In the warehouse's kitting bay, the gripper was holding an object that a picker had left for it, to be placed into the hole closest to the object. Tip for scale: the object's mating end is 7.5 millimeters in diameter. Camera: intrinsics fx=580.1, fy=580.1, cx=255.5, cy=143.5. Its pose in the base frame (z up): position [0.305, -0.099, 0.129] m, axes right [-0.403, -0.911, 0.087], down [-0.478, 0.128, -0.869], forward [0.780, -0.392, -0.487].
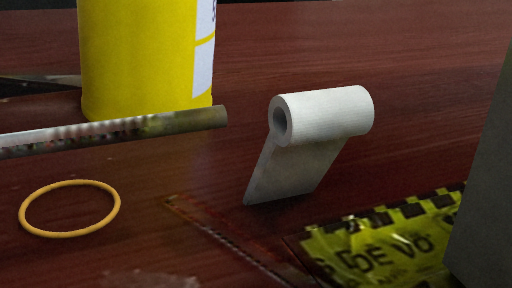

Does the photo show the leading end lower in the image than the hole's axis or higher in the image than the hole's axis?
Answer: Higher
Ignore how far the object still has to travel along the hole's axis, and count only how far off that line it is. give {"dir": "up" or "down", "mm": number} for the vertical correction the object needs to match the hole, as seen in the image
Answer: {"dir": "down", "mm": 4.1}
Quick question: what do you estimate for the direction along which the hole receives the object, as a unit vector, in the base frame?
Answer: [0.03, -1.00, 0.00]
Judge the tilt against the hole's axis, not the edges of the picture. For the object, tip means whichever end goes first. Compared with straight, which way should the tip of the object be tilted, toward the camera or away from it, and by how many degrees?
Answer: Away from the camera, 5°
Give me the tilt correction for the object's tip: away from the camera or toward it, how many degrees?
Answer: Away from the camera, 5°
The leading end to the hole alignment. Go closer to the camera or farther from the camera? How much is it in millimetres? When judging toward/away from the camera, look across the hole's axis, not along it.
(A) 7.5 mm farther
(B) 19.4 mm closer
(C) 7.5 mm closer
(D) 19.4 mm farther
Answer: C
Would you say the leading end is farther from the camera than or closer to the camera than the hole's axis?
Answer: Farther
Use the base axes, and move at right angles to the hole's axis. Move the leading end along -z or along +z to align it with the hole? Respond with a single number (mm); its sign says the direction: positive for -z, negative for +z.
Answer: -0.1
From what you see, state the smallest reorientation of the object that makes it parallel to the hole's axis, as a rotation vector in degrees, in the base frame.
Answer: [3, 0, 4]
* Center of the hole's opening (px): (279, 121)
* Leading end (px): (223, 116)
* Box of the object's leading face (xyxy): [220, 104, 227, 127]
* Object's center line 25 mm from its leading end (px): (146, 127)
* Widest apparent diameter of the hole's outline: 30 px
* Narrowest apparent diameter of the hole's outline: 14 px
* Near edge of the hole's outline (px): (286, 120)
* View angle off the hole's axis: 63°
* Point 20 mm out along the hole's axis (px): (222, 129)
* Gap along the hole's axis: 15.8 mm
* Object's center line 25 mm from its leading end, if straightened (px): (147, 126)
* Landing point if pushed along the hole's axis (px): (267, 110)
